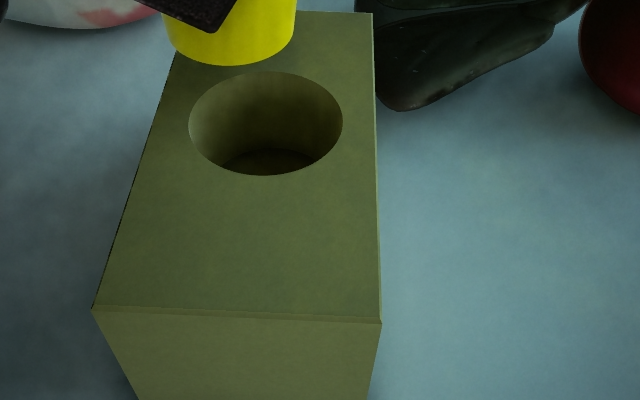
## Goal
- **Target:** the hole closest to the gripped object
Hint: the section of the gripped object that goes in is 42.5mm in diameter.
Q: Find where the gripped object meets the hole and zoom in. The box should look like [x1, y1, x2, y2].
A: [80, 0, 440, 360]
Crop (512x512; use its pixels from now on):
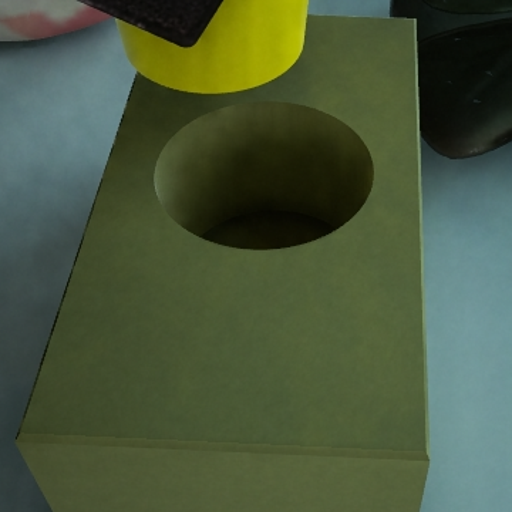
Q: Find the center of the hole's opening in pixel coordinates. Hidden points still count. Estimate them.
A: (264, 169)
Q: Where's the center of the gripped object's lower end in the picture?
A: (214, 39)
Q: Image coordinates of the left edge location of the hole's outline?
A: (154, 177)
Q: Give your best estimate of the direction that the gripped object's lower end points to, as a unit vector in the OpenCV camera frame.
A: [-0.04, 0.64, 0.76]
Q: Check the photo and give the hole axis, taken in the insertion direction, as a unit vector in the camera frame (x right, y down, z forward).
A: [-0.02, 0.65, 0.76]
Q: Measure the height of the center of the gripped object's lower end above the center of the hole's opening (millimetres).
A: 13.2 mm
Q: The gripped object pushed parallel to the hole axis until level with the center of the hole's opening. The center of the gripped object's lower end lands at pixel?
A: (220, 92)
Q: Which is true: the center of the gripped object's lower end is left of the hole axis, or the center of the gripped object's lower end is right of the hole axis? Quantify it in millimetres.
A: Left, 7.8 mm
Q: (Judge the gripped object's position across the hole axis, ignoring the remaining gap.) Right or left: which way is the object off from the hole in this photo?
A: It's off to the left.
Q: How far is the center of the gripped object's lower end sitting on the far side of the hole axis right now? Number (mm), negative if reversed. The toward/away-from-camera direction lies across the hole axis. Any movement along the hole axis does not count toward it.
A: 25.9
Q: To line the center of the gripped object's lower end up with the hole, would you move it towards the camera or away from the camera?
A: Towards
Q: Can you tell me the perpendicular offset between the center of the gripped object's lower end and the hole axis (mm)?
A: 27.0 mm
